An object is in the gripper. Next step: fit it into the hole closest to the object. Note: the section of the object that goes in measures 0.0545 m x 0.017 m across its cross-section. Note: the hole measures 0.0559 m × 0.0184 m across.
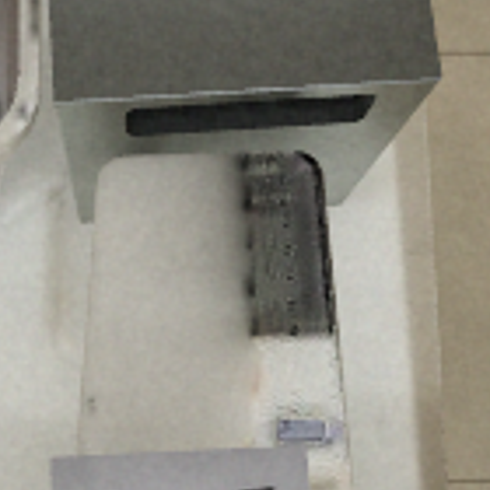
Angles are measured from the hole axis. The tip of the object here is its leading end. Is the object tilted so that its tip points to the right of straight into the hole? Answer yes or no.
yes
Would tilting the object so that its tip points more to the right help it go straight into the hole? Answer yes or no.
no
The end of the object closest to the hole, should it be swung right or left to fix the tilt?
It should be swung left.
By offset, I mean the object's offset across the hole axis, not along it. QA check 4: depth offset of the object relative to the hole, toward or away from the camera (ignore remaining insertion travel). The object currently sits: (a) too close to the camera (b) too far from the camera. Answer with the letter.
b
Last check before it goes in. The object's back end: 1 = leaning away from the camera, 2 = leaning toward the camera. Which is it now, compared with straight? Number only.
2
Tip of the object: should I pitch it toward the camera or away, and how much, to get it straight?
Toward, 19°
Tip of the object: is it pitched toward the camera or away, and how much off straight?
Away, 19°
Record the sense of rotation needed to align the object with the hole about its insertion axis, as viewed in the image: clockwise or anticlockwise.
clockwise
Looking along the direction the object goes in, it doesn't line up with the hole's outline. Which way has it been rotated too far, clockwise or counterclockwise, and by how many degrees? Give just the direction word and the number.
counterclockwise 6
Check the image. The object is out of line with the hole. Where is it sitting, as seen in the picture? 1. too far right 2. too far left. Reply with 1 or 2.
2
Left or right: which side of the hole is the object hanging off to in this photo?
left
